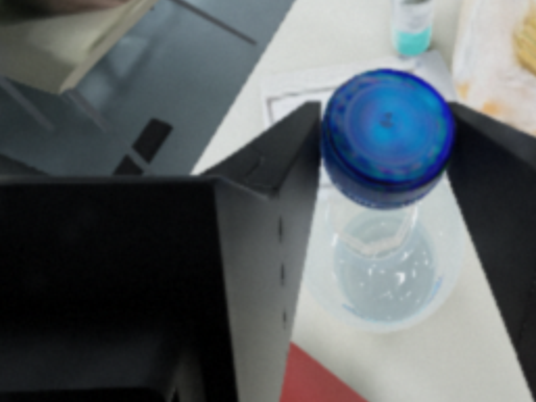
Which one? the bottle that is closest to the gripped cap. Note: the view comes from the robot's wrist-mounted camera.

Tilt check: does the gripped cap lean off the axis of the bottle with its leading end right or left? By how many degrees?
9 degrees left
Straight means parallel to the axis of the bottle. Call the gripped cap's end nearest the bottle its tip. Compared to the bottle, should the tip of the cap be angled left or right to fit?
Right.
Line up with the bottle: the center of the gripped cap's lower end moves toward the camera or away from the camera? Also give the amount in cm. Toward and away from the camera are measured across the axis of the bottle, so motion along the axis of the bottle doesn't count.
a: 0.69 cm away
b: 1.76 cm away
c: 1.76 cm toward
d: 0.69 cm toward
d
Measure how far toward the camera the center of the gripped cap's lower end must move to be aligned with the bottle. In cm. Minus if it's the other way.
+0.69
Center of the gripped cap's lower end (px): (382, 148)
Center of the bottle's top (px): (370, 202)
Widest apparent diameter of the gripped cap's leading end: 124 px
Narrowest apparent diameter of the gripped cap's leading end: 114 px
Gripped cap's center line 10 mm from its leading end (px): (387, 132)
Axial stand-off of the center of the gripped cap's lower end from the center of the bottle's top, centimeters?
Unclear when looking along the axis: about 1.50 to 2.90 cm. A side view would help.
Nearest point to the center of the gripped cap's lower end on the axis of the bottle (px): (364, 177)
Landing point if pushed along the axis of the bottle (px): (385, 177)
